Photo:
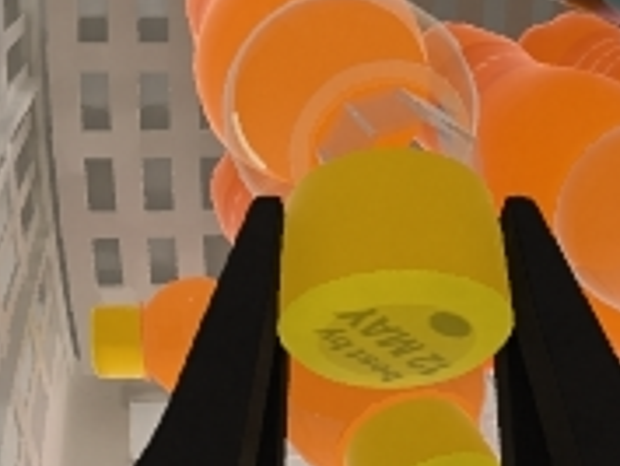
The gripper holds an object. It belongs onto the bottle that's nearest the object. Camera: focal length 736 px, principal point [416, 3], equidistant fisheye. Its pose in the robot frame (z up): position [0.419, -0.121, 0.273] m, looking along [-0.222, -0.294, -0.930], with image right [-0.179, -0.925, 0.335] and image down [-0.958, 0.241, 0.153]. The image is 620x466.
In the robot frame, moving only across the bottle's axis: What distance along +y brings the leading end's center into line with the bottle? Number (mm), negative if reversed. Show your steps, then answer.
Move right ≈ 6.6 mm, along [-0.19, -0.98, 0.00]
Move down in the image ≈ 0.1 mm, along [-0.98, 0.19, 0.00]
y: 6.6 × -0.98 + 0.1 × 0.19 = -6.4 mm
Final answer: -6.4
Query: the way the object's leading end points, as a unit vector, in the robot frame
[0.38, -0.32, -0.87]
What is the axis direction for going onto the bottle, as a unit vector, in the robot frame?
[0.00, 0.00, -1.00]
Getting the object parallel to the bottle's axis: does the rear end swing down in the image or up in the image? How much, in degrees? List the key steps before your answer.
Leading end at [389, 218]
10 mm back along its center line: [393, 281]
If it were straight, that would be at [415, 252]
The difference has a component of 30.5 px down in the image
At about 7.0 px/mm, that's 30.5 / 7.0 = 4.4 mm
Its rear end leans asin(4.4 / 10) = 26° that way, so its leading end points up in the image
Final answer: Up, 26°
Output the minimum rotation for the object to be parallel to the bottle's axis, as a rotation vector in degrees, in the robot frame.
[19, 23, 0]
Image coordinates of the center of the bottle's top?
[415, 188]
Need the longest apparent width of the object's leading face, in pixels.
209 px
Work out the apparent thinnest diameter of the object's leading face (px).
128 px
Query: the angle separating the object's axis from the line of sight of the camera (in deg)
52°
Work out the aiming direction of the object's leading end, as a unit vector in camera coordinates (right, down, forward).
[-0.07, -0.58, 0.82]
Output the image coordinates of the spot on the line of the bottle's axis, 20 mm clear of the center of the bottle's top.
[471, 250]
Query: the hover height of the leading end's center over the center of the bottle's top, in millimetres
8.4 mm
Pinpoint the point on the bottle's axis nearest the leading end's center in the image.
[436, 212]
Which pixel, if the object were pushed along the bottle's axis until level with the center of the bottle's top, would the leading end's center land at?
[372, 194]
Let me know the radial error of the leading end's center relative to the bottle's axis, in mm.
6.6 mm
